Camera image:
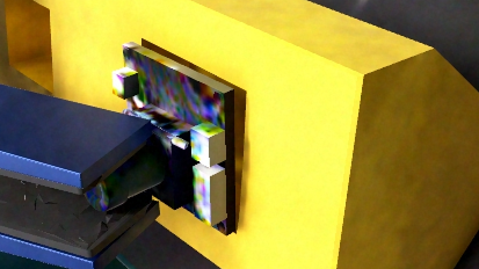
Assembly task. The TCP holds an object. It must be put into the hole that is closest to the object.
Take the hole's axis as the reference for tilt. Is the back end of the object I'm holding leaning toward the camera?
No.
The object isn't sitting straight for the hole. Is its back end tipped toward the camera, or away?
Away
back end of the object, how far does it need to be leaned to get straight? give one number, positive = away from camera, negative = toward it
-2°
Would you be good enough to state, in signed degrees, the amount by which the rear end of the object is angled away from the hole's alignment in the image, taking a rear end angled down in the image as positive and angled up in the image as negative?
+2°
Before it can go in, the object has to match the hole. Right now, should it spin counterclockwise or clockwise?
clockwise
